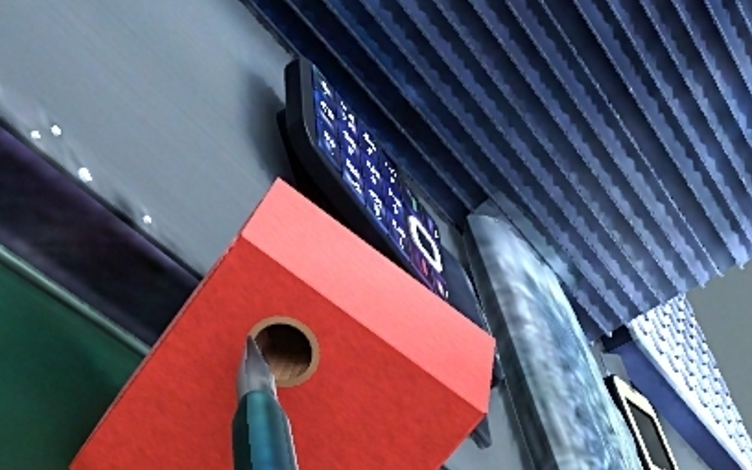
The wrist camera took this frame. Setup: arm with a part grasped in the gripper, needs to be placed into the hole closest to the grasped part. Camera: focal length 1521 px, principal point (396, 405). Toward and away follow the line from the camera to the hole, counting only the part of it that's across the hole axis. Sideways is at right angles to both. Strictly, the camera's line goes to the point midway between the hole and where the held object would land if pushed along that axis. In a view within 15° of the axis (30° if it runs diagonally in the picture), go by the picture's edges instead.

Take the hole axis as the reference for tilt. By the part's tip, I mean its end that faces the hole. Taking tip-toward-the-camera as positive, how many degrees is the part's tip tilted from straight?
4 degrees
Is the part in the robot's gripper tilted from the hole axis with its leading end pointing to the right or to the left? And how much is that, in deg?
17° left
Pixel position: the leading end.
(249, 337)
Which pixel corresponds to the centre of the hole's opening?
(282, 352)
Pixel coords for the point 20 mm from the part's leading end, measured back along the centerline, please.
(256, 398)
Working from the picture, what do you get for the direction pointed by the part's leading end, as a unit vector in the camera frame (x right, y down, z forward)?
[-0.14, -0.56, 0.82]
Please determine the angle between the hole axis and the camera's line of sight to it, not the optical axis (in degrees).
24
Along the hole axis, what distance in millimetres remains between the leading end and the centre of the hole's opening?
3.0 mm
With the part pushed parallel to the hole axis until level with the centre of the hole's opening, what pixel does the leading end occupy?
(252, 331)
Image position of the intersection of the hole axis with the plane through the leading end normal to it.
(279, 358)
